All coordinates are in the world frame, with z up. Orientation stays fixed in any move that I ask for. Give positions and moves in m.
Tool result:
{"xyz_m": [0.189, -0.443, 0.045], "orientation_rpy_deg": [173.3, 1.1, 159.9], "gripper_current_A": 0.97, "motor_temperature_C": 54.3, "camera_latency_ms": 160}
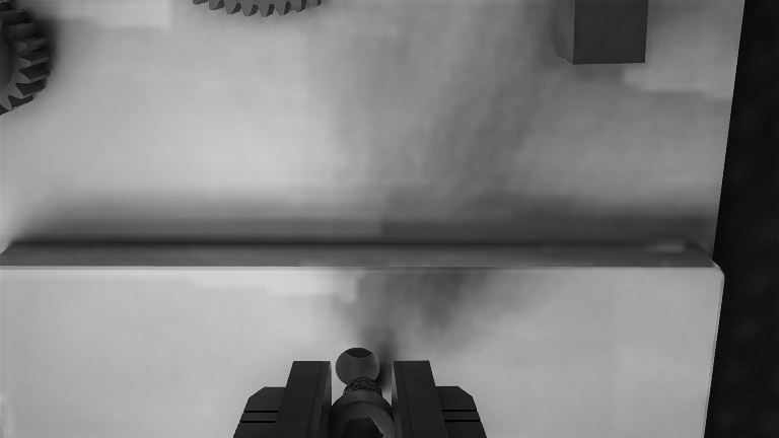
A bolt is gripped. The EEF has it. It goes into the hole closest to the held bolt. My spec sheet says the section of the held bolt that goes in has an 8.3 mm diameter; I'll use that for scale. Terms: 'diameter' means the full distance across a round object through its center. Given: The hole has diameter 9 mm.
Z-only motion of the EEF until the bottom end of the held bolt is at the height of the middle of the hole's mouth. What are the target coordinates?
[0.189, -0.443, 0.043]
